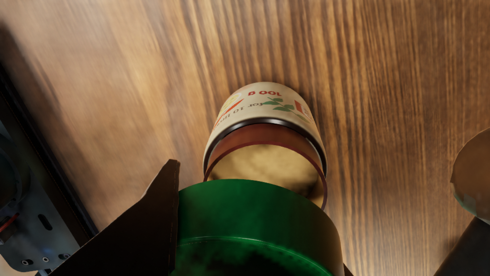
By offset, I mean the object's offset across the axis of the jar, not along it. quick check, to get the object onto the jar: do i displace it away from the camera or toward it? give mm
away from the camera, 4.6 mm
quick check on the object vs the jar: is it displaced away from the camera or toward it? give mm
toward the camera, 4.6 mm
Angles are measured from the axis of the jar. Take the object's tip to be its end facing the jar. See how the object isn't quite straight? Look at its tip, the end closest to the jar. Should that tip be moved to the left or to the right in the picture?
Left
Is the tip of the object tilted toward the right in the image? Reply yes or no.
yes
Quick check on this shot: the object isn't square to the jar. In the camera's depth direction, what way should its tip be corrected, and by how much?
Away from the camera, 10°
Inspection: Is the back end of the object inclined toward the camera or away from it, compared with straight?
The back end is inclined 10° away from the camera.
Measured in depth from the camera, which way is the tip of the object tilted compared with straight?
Toward the camera
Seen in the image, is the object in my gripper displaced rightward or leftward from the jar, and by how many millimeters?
Leftward, 6.9 mm
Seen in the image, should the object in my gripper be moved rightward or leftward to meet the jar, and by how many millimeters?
Rightward, 6.9 mm
